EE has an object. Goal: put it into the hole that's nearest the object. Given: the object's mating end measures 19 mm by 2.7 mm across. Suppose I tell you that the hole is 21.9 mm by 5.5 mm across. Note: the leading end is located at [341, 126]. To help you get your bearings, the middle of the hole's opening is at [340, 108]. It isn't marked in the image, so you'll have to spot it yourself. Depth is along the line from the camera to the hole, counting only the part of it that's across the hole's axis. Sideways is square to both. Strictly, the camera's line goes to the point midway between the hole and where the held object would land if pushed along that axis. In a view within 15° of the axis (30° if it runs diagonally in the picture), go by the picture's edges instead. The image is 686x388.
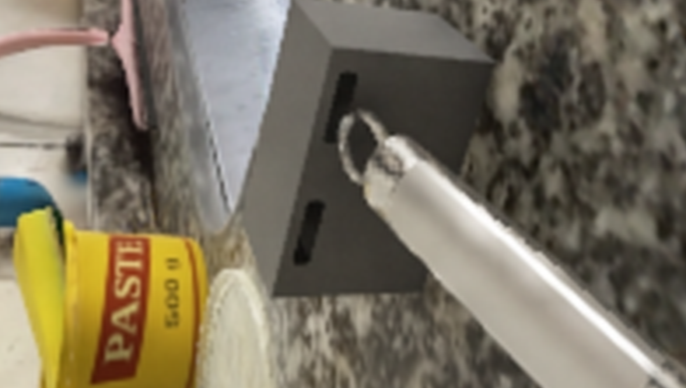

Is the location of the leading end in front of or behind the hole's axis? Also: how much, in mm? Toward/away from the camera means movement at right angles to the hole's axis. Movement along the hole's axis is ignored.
behind, 5 mm
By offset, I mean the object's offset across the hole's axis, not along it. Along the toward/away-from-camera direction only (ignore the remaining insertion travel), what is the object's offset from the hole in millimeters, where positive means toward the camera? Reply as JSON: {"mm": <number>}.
{"mm": -5}
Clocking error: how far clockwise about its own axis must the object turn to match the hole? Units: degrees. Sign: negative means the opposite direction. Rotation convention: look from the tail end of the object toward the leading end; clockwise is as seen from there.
-2
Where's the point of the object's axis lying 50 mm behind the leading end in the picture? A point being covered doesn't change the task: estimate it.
[446, 225]
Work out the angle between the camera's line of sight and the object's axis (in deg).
39°
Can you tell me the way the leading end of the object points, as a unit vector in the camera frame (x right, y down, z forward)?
[-0.49, -0.35, 0.80]
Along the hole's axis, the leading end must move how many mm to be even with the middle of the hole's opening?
0 mm
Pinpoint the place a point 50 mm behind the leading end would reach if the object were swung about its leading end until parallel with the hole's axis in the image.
[417, 235]
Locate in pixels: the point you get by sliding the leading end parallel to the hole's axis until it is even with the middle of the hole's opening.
[341, 126]
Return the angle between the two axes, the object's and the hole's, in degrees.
8°
